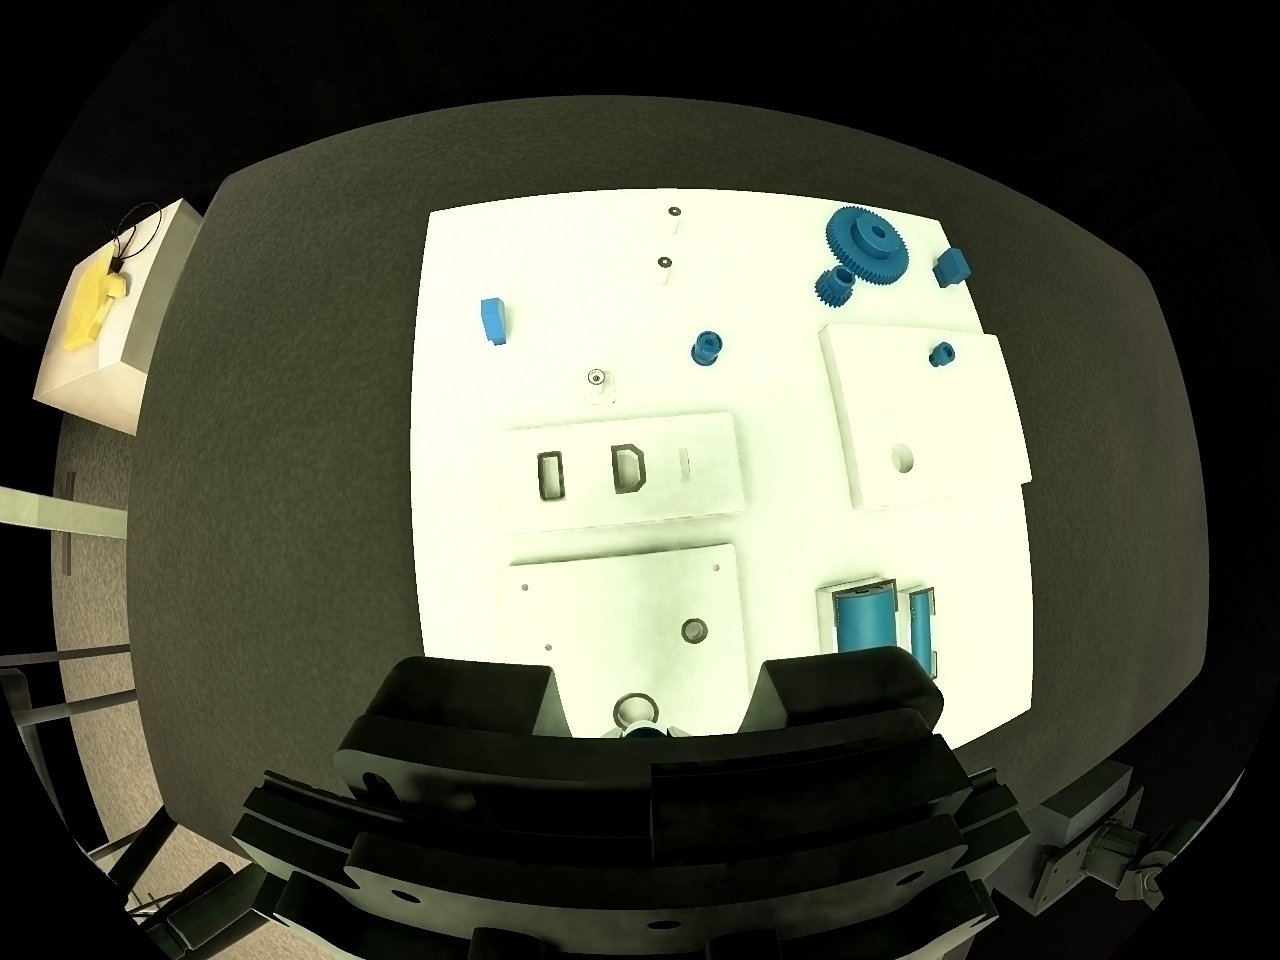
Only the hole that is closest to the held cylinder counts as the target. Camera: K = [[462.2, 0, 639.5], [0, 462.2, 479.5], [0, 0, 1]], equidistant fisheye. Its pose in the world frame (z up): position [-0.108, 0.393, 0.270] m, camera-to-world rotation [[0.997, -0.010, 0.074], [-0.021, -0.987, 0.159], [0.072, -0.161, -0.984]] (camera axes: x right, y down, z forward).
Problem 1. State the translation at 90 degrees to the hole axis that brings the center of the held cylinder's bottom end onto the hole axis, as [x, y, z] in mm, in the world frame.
[-0.7, -1.7, 0.0]
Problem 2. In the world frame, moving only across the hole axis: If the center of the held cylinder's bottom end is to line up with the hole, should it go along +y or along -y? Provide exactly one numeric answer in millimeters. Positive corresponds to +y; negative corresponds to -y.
-1.7
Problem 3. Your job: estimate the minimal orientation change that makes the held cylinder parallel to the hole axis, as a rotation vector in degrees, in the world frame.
[18, 3, 0]
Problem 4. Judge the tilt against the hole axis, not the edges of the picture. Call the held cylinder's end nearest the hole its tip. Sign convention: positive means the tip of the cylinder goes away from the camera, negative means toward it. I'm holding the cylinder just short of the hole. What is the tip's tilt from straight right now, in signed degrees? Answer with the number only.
18
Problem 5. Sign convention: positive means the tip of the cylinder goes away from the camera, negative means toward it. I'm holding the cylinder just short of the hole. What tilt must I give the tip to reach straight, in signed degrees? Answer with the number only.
-18
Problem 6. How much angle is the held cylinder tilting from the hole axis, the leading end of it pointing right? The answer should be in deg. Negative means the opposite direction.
0
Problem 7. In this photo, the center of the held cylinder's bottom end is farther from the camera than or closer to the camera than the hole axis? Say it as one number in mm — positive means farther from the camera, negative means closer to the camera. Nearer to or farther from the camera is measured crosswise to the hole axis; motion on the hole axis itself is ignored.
-1.6
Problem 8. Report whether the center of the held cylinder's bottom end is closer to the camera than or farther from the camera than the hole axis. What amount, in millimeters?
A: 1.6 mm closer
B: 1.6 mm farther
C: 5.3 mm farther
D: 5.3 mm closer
A
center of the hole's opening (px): (636, 713)
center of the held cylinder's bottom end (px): (643, 739)
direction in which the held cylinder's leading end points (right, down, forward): [-0.01, 0.46, 0.89]
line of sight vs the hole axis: 20 degrees
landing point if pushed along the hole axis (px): (637, 710)
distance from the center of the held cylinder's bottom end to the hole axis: 1.9 mm
